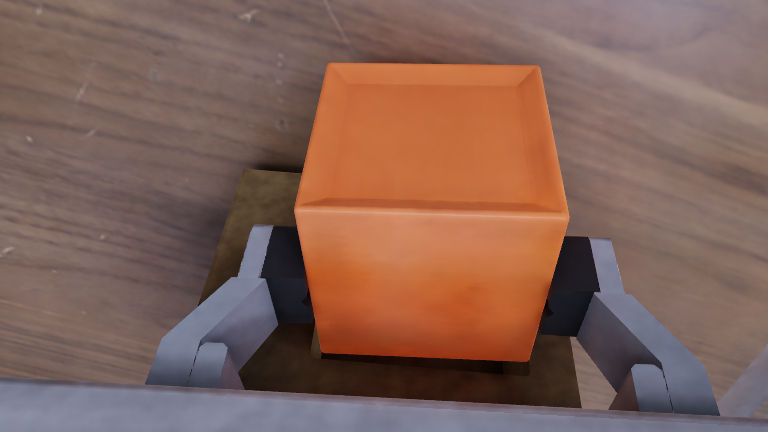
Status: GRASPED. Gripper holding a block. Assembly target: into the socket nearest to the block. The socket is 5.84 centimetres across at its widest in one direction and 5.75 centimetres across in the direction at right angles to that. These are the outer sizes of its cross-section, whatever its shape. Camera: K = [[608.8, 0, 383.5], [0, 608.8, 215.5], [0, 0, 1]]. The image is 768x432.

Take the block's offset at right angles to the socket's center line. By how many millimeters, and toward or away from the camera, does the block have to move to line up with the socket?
3 mm away from the camera.
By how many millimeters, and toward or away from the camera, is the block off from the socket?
3 mm toward the camera.
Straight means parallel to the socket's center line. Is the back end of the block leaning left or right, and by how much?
Left, 5°
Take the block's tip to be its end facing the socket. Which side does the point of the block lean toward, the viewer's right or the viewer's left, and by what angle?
The viewer's right, 5°
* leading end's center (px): (425, 277)
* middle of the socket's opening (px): (422, 280)
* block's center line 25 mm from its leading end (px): (428, 217)
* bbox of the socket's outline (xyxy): [309, 202, 530, 376]
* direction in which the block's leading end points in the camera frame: [0.03, 0.69, 0.73]
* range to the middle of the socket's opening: 18.1 cm
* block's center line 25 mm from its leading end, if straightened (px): (435, 217)
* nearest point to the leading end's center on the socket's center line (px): (424, 269)
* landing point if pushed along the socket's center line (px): (423, 288)
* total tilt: 5°
